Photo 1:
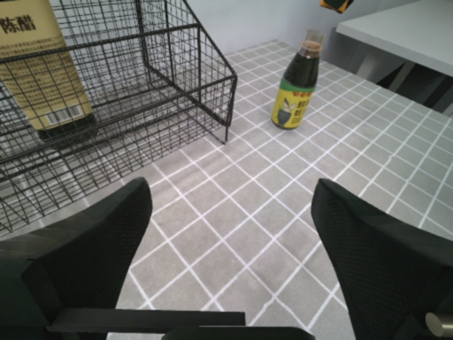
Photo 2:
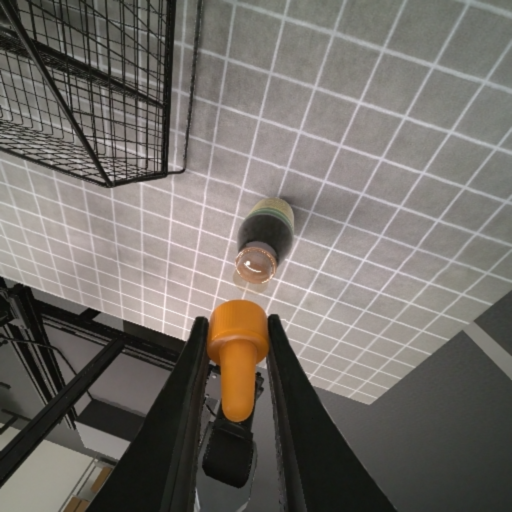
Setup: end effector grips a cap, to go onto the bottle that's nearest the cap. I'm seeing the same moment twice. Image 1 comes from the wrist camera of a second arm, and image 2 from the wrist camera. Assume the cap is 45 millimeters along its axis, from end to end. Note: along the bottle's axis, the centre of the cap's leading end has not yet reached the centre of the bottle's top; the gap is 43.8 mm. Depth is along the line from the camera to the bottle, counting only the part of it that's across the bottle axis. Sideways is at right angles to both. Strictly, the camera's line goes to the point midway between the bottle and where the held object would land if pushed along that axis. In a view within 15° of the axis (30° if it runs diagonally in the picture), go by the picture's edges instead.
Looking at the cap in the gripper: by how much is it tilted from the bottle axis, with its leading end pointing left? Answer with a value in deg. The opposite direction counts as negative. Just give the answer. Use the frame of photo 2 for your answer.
13.7
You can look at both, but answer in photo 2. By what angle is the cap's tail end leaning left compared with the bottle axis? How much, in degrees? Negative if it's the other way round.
-13.7
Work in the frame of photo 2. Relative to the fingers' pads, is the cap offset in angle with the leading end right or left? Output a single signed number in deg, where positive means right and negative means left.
0.5
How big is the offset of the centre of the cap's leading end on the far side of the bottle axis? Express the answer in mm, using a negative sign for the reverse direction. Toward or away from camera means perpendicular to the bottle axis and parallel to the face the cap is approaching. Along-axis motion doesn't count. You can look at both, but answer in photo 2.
7.7
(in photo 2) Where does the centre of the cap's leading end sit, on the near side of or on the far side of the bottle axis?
Far side
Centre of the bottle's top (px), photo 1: (312,43)
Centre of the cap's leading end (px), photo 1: (331,8)
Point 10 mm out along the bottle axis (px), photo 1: (314,36)
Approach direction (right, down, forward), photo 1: [-0.10, 0.65, 0.75]
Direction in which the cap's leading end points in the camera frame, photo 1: [-0.23, 0.78, 0.58]
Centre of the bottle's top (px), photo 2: (254,268)
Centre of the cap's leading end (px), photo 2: (238,320)
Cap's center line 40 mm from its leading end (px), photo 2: (237,404)
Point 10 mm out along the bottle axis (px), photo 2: (252,276)
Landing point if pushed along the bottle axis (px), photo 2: (253,277)
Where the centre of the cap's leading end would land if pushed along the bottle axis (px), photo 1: (317,45)
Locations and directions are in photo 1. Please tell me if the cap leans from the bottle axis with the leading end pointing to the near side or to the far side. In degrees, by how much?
Near side, 13.9°
